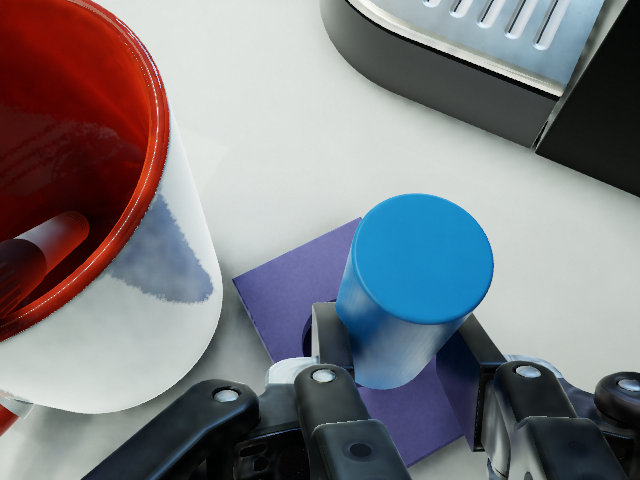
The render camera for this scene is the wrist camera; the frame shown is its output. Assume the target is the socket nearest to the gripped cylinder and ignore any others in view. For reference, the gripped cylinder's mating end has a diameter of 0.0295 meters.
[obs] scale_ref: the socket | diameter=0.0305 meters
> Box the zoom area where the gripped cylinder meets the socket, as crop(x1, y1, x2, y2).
crop(220, 220, 470, 470)
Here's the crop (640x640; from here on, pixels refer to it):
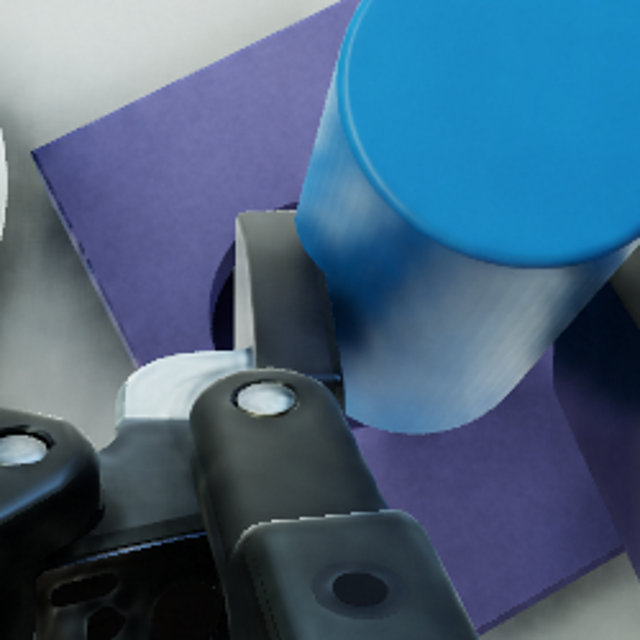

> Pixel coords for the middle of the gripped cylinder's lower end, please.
[407, 304]

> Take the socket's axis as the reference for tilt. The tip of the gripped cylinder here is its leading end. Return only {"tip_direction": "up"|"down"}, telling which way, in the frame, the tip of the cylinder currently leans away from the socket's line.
{"tip_direction": "down"}

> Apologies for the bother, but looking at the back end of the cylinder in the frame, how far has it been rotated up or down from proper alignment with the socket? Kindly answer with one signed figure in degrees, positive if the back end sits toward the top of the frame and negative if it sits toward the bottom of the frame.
+3°

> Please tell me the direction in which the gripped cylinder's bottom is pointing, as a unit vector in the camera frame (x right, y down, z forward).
[-0.07, 0.43, 0.90]

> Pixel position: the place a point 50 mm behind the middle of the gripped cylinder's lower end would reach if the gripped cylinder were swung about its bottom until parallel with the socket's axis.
[461, 158]

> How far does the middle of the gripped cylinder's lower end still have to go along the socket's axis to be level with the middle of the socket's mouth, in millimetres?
Unclear from nearly end-on: roughly 19 to 40 mm. A side view would settle it.

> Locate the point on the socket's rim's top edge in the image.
[325, 198]

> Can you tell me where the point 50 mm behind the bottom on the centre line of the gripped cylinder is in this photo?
[495, 133]

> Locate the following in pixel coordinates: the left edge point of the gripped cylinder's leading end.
[276, 301]

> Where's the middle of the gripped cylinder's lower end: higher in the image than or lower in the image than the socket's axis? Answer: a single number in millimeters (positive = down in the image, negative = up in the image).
5

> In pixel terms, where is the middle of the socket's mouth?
[327, 311]

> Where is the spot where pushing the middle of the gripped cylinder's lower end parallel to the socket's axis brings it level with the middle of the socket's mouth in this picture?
[388, 352]
